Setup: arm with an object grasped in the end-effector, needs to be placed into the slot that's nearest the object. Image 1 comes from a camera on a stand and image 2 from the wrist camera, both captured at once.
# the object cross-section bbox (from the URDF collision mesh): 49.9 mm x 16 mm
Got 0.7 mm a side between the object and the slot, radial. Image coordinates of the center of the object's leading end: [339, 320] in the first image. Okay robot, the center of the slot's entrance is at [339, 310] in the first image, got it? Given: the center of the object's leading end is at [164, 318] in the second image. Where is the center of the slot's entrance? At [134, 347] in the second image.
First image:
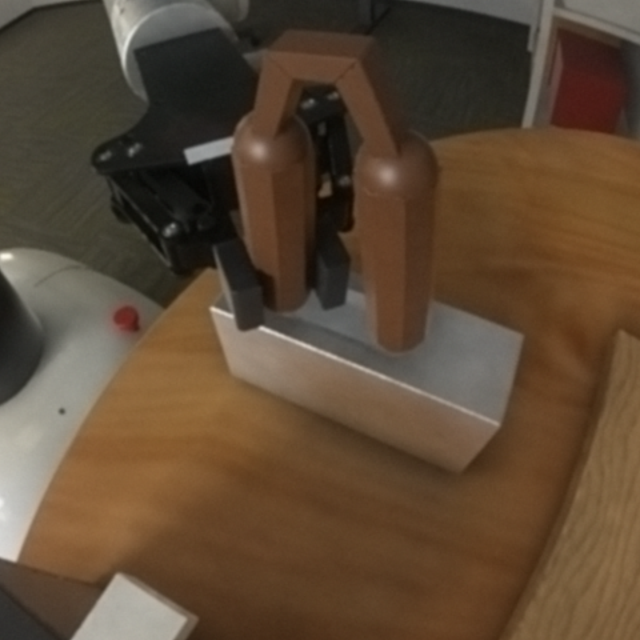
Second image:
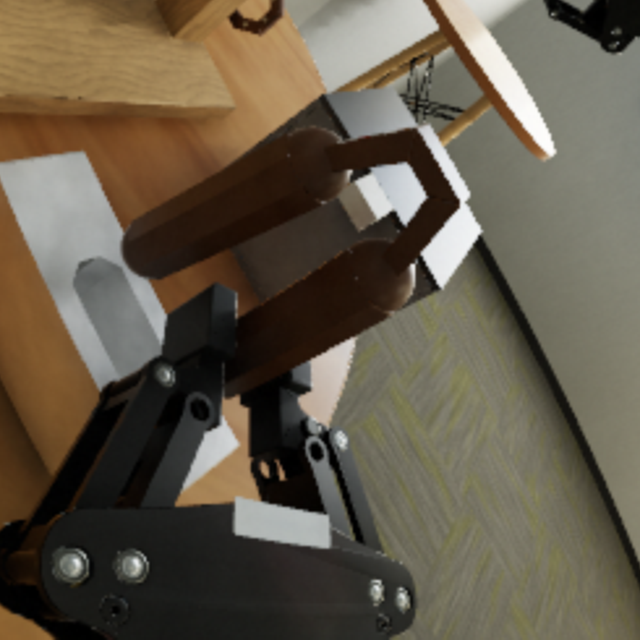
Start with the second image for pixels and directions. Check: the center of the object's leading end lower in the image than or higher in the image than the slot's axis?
higher
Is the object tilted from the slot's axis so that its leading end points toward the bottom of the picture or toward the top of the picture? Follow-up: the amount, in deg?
1° up
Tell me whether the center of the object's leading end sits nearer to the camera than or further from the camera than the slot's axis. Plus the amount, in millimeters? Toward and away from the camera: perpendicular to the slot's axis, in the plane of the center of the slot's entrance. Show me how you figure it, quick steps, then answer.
The second image: leading end at [164, 318], slot at [134, 347]
The first image: leading end at [339, 320], slot at [339, 310]
Let g be the gap along the axis, d the offset away from the second image's camera, and s the offset downward in the second image
s ≈ -3.0 mm
In the second image it looks 10.3 mm out along the axis: 0.63 g + 0.77 d + 0.01 s = 10.3
In the first image it looks -2.8 mm out along the axis: 0.59 g - 0.76 d + 0.28 s = -2.8
Solving: g = 6.8 mm, d = 7.9 mm
=> 7.9 mm further
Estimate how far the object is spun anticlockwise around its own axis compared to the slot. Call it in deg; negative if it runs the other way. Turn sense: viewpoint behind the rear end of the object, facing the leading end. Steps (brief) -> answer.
Across its leading end, its midline runs from [125, 244] to [205, 391]
Matched to the slot, that would run from [127, 244] to [203, 392]
So it's rolled about 2° anticlockwise
=> 2
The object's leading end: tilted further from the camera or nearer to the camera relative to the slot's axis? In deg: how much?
2° nearer
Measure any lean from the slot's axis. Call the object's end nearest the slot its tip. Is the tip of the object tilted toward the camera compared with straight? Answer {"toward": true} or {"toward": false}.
{"toward": true}
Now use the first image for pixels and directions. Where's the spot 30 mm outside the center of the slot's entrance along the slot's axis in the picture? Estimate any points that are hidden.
[341, 241]
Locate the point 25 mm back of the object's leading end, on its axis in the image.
[338, 262]
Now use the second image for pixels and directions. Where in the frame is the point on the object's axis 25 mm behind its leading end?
[233, 282]
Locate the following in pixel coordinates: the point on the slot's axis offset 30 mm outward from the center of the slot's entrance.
[211, 307]
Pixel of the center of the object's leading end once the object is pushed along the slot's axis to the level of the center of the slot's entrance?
[149, 326]
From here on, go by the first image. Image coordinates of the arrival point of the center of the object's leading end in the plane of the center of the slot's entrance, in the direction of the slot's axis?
[338, 333]
